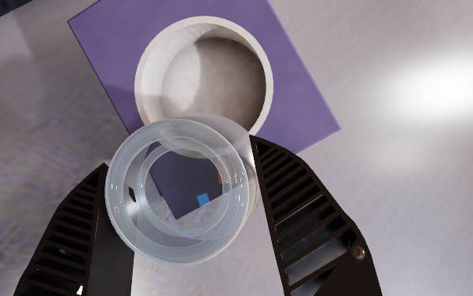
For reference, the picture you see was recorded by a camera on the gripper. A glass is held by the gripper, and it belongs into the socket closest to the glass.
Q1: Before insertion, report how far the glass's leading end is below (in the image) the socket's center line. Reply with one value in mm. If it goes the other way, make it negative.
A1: 35
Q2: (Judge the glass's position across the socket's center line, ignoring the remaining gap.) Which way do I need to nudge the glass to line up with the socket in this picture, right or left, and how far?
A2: Left, 1 mm
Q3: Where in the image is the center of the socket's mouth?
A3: [202, 87]
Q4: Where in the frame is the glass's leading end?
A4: [203, 177]
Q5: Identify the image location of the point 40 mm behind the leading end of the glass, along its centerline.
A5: [177, 192]
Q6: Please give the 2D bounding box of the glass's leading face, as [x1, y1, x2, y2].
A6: [142, 113, 266, 240]
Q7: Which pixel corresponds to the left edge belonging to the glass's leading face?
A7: [142, 176]
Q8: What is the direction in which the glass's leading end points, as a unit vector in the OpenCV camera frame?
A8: [0.12, -0.02, 0.99]
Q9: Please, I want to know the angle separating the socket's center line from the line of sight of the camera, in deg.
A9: 13.4 degrees
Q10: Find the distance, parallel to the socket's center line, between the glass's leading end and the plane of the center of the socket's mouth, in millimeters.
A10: Can't tell exactly from nearly end-on: about 0 to 12 mm. A side view would settle it.
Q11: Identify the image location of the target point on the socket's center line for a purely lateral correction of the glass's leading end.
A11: [200, 87]
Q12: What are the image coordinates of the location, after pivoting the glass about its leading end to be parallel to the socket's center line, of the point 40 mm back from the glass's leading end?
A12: [174, 194]
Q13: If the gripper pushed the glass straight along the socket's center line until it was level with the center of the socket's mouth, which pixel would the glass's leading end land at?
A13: [204, 176]
